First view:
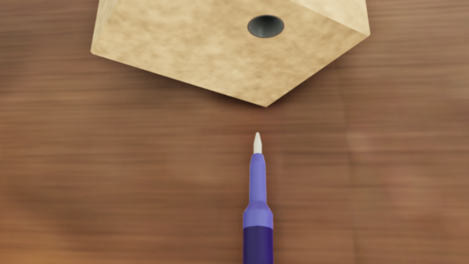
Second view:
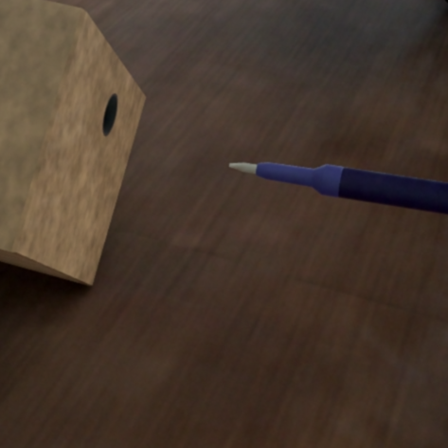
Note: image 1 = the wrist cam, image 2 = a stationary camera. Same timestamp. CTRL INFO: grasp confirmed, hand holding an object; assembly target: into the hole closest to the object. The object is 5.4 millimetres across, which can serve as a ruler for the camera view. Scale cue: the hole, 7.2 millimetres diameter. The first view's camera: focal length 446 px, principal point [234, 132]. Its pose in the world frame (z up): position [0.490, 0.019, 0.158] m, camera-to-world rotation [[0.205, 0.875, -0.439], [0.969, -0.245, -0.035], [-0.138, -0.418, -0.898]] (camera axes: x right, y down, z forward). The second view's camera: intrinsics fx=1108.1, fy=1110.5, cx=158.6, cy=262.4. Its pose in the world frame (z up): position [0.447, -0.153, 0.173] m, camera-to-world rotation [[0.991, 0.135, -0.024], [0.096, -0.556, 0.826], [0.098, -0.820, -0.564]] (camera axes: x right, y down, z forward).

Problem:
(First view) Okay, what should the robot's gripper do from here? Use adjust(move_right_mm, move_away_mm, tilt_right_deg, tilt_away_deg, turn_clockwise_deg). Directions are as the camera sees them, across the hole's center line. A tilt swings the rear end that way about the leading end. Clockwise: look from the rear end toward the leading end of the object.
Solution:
adjust(2.1, -3.1, 0, 6, 0)
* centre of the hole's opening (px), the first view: [265, 26]
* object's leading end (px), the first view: [257, 133]
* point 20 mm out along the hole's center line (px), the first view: [267, 109]
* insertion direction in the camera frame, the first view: [0.01, -0.91, 0.42]
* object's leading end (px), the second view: [229, 165]
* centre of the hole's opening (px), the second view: [110, 114]
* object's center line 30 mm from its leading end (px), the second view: [399, 191]
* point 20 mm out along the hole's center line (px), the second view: [215, 140]
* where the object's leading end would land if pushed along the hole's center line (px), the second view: [104, 134]
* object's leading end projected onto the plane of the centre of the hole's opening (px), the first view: [256, 36]
